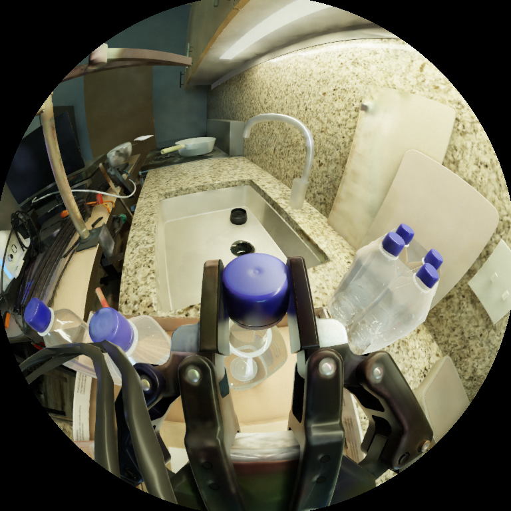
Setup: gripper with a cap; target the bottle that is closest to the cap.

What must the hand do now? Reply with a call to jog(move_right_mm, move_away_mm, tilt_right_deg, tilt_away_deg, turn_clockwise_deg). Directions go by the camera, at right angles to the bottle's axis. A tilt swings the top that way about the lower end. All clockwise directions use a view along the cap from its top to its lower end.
jog(-2.8, -0.2, 6, -7, 0)
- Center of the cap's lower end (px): [256, 304]
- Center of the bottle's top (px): [248, 324]
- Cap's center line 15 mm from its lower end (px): [256, 283]
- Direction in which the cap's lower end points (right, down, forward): [0.02, 0.79, 0.61]
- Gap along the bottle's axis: 24.3 mm
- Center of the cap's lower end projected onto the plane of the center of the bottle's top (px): [253, 324]
